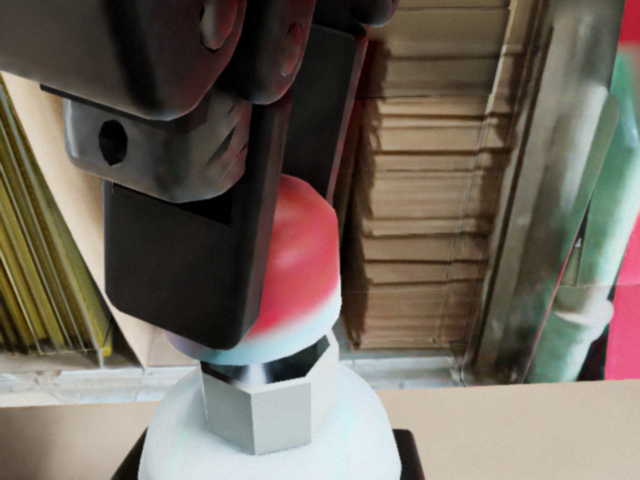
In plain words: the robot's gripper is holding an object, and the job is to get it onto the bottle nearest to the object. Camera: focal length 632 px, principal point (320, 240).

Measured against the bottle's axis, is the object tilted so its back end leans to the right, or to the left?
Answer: left
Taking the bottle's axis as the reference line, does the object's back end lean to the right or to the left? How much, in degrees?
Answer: left, 2.1°
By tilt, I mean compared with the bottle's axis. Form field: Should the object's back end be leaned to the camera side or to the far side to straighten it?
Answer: The back end should be leaned 6.2° to the camera side.
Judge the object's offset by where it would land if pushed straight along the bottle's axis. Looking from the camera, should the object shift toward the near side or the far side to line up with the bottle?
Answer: Near side
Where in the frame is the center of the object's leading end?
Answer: (253, 307)
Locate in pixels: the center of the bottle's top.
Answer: (265, 338)
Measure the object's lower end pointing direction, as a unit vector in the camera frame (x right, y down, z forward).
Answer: [0.04, 0.88, 0.47]
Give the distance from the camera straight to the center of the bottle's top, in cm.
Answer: 11.3 cm
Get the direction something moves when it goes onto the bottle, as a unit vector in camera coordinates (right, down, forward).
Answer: [-0.01, 0.83, 0.56]
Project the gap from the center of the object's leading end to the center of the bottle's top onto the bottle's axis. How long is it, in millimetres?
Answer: 6 mm
